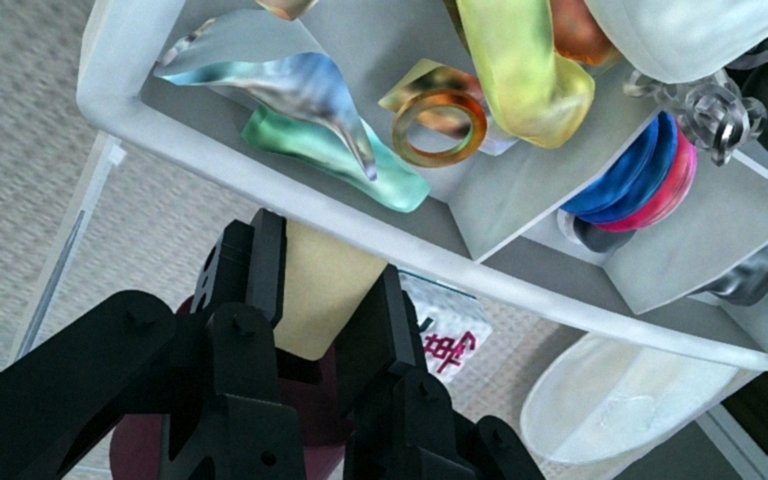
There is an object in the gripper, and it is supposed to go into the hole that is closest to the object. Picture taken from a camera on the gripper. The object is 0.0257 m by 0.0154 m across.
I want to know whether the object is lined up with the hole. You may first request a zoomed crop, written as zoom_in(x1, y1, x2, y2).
zoom_in(90, 190, 380, 480)
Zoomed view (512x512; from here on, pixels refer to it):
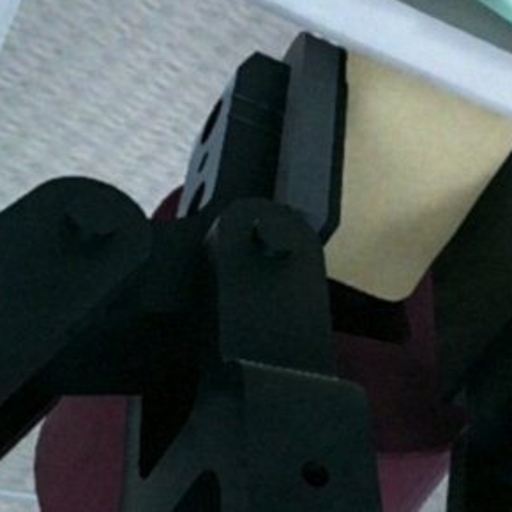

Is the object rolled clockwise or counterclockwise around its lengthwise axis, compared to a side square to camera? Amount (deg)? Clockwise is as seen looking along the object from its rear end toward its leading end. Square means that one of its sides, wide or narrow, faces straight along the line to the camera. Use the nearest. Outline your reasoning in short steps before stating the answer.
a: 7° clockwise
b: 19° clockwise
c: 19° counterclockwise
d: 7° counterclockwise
Across its leading end, its midline runs from (251, 220) to (404, 278)
Square to the camera, that would run from (257, 204) to (401, 295)
So it's rolled about 19° counterclockwise
So: c

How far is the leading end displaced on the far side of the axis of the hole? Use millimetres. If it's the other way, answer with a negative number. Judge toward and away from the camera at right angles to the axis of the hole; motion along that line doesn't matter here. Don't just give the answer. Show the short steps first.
Leading end at (329, 250), hole at (335, 296)
Gap along the axis ≈ 13.5 mm
Pushed straight in, it lands at (290, 313)
Its miss has a component of 38.7 px closer to the camera
Scale that way ≈ 3.96 px/mm
Offset = 38.7 / 3.96 = 9.8 mm
So: -9.8

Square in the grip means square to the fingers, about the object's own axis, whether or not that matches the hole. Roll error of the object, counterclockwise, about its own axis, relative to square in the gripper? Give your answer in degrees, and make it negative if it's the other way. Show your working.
Across its leading end, its midline runs from (251, 220) to (404, 278)
Square in the fingers, that would run from (251, 221) to (404, 277)
So it's rolled about 2° clockwise
So: -2

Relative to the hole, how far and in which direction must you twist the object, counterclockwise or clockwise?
Twist it 9° counterclockwise.
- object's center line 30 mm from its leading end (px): (429, 96)
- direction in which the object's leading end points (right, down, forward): [-0.52, 0.76, 0.39]
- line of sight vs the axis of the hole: 54°
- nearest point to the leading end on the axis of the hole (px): (374, 235)
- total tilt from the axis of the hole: 1°
